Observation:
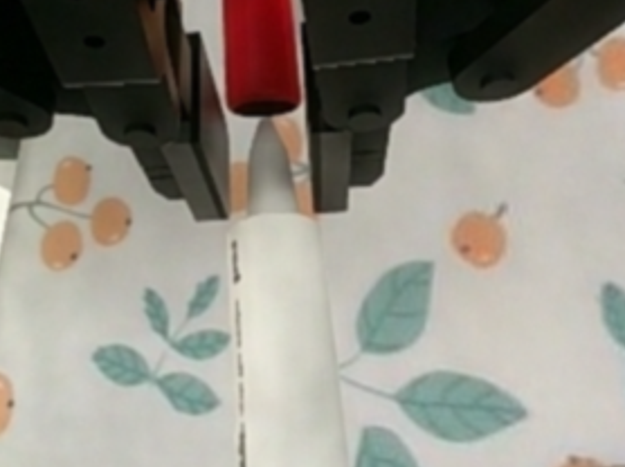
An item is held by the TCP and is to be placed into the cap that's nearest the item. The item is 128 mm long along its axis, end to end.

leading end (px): [265, 121]
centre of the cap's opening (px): [264, 108]
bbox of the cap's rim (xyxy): [232, 100, 296, 117]
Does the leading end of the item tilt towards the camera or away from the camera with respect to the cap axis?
away
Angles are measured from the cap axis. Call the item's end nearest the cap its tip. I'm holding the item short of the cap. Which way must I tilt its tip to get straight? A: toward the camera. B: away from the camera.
A
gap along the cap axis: 3.0 mm
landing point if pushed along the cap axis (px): [264, 108]
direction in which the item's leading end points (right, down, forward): [-0.03, -0.79, 0.61]
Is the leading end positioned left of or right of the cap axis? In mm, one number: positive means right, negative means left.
0.1
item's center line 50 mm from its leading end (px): [284, 362]
